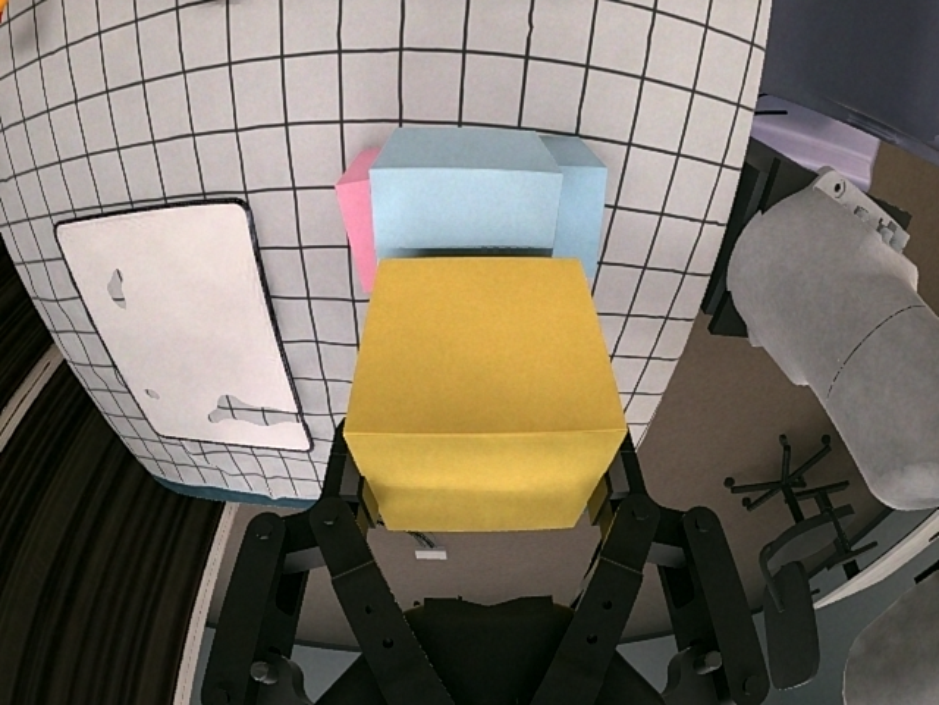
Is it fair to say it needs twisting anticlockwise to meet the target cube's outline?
No
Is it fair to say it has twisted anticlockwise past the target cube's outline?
Yes
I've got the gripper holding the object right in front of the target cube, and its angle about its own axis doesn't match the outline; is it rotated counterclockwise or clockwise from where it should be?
It's rotated 2° counterclockwise from where it should be.
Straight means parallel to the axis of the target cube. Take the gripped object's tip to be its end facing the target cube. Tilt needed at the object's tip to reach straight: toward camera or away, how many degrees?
Away, 7°
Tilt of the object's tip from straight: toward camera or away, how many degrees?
Toward, 7°
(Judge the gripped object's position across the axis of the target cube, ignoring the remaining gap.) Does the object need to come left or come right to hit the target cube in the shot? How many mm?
Left, 5.0 mm
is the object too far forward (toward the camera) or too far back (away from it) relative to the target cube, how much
too far back, 25.3 mm
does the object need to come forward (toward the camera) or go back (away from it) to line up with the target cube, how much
forward, 25.3 mm
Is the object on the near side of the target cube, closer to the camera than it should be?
No
